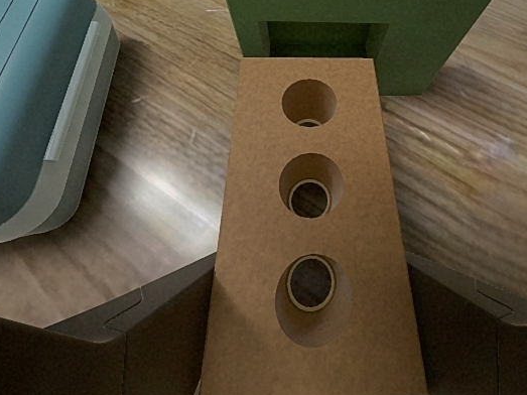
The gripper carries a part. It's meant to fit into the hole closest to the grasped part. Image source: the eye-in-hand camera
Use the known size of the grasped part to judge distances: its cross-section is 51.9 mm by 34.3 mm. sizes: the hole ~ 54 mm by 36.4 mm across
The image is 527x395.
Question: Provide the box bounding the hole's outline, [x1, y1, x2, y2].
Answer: [257, 20, 389, 75]

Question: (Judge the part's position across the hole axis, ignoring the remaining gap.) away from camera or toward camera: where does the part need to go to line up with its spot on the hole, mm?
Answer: toward camera, 2.8 mm

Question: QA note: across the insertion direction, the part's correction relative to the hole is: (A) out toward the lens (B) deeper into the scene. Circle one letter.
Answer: A

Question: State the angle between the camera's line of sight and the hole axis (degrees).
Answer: 49.0°

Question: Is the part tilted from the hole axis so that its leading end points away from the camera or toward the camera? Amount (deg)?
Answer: toward, 1.4°

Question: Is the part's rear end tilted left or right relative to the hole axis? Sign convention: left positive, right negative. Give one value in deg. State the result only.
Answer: 0.3

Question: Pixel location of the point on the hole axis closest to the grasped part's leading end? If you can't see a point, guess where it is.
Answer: [323, 76]

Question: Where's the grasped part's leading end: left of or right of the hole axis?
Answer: left

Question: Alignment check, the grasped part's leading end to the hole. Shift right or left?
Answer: right

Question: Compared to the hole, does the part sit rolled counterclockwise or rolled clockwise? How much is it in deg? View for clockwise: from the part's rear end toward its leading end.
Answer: counterclockwise, 0.4°

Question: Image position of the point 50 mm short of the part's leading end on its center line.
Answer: [310, 196]

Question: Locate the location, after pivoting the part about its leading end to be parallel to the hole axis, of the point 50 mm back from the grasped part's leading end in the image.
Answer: [311, 196]

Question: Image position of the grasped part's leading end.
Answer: [308, 81]

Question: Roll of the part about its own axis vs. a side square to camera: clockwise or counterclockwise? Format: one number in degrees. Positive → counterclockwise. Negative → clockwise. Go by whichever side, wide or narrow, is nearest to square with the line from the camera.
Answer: -1.4

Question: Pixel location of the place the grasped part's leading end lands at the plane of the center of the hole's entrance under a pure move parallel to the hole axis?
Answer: [307, 56]

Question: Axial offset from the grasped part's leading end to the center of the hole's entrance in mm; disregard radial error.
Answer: 14.1 mm
